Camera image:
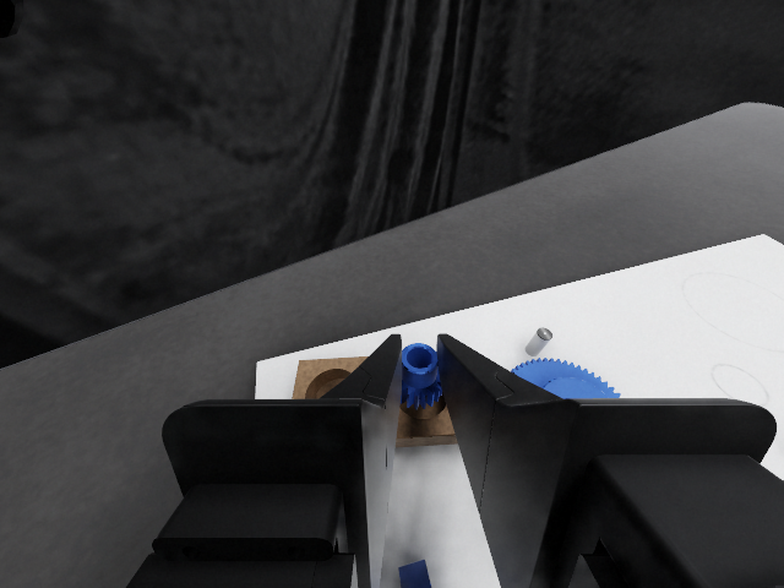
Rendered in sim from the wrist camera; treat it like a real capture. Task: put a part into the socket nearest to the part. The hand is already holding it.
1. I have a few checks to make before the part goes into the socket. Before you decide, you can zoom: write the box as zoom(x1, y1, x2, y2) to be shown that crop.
zoom(360, 330, 490, 460)
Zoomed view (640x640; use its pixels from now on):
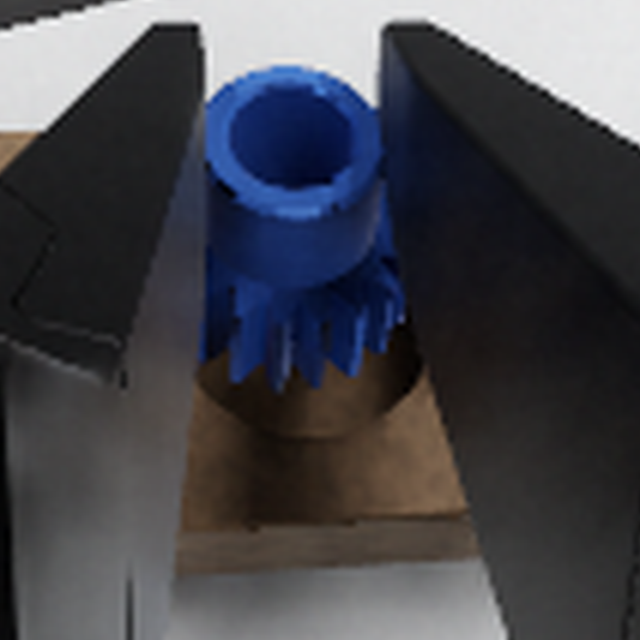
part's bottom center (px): (281, 275)
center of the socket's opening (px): (300, 293)
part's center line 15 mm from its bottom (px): (289, 176)
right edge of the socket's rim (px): (440, 316)
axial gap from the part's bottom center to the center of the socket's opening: 3 mm
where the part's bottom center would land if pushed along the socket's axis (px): (280, 287)
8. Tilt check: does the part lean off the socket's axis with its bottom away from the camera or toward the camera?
toward
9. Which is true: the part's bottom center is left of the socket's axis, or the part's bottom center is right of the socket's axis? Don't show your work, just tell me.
left
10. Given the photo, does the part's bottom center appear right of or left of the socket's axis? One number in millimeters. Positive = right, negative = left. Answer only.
-2
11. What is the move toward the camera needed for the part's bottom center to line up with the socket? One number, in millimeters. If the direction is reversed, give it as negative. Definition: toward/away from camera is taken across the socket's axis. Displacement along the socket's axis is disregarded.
0
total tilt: 12°
